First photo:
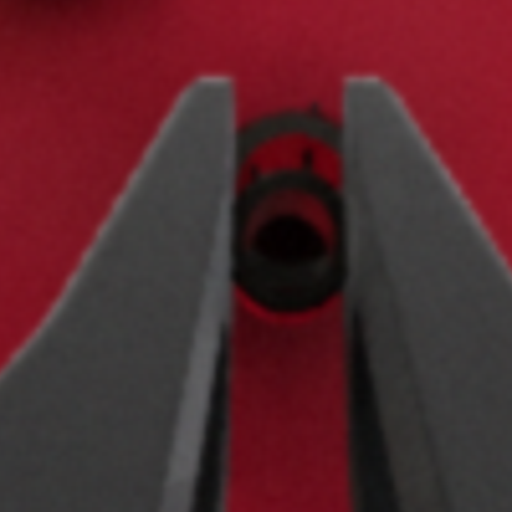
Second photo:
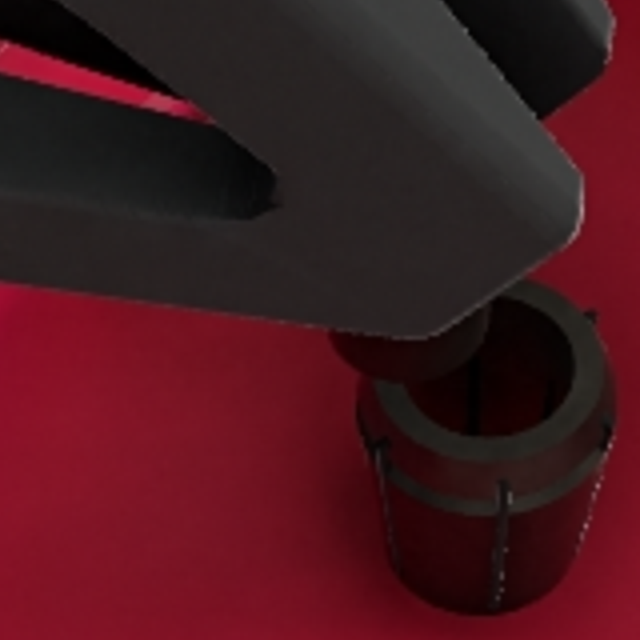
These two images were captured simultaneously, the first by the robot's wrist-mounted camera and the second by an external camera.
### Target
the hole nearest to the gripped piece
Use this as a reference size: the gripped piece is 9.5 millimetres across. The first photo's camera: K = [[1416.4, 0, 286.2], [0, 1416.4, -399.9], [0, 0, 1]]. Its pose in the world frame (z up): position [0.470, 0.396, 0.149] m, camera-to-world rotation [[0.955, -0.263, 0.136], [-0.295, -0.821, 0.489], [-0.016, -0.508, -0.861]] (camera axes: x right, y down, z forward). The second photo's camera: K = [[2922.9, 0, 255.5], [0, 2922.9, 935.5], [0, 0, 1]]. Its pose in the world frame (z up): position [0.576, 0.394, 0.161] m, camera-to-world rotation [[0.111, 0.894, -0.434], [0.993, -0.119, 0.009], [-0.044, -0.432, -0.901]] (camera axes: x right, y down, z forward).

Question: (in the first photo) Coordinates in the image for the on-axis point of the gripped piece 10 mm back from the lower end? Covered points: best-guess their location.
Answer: [289, 245]

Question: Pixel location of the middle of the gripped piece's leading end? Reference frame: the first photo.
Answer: [288, 258]

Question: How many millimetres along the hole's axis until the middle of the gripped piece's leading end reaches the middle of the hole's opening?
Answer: 2.9 mm

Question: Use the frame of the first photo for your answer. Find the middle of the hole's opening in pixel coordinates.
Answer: [294, 198]

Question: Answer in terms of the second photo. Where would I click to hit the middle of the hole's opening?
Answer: [487, 366]

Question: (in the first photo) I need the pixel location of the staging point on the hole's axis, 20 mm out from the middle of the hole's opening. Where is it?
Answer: [290, 158]

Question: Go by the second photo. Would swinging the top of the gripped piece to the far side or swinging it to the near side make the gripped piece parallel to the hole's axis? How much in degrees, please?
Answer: Far side, 1°

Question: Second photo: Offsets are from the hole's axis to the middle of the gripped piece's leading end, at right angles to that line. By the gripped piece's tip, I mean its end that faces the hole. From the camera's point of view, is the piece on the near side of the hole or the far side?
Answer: The far side.

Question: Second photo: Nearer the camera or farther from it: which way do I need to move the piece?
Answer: Nearer the camera.

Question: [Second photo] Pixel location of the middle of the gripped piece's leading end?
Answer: [406, 318]

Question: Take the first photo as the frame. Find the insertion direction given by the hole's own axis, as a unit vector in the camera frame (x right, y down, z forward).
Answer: [0.02, 0.51, 0.86]

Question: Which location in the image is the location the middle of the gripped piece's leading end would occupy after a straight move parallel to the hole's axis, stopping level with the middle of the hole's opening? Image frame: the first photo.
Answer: [288, 262]

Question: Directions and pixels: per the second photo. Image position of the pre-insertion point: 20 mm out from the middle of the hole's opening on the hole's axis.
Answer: [498, 134]

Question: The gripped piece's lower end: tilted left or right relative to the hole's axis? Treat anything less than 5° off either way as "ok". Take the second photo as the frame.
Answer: ok

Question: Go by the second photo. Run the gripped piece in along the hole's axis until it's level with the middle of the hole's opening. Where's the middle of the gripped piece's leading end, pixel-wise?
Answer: [406, 349]
